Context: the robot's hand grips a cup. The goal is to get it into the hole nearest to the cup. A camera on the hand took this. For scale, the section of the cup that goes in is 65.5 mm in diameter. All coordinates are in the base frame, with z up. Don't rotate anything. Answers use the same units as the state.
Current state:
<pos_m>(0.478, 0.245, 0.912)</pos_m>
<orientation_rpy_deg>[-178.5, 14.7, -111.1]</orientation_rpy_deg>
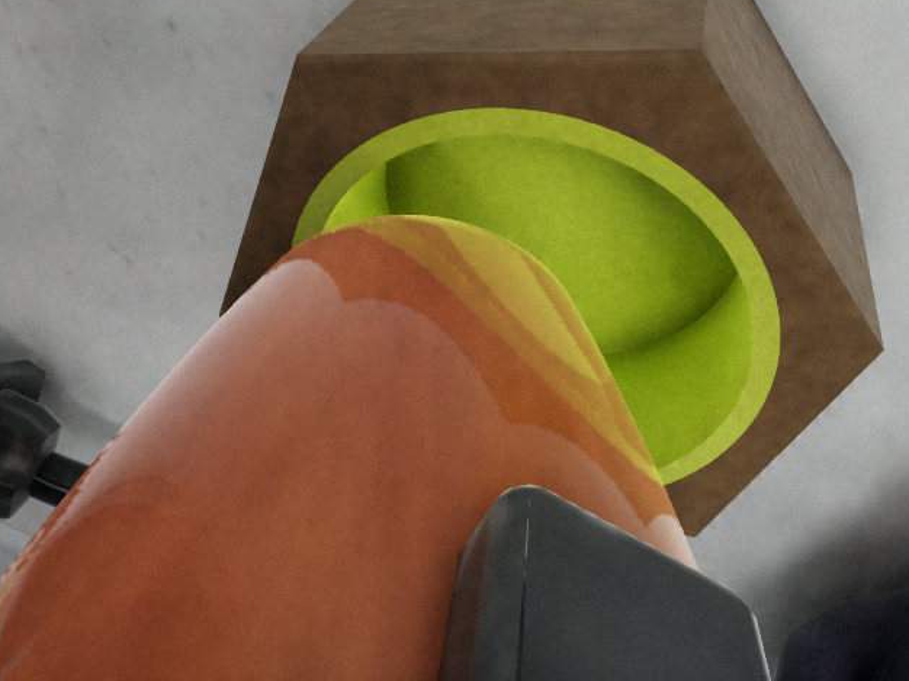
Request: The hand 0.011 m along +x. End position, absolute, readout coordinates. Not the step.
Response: (0.489, 0.245, 0.912)
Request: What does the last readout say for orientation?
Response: [-178.5, 14.7, -111.1]
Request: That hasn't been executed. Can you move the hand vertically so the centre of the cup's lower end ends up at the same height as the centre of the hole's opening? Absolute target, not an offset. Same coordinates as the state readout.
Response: (0.478, 0.245, 0.901)
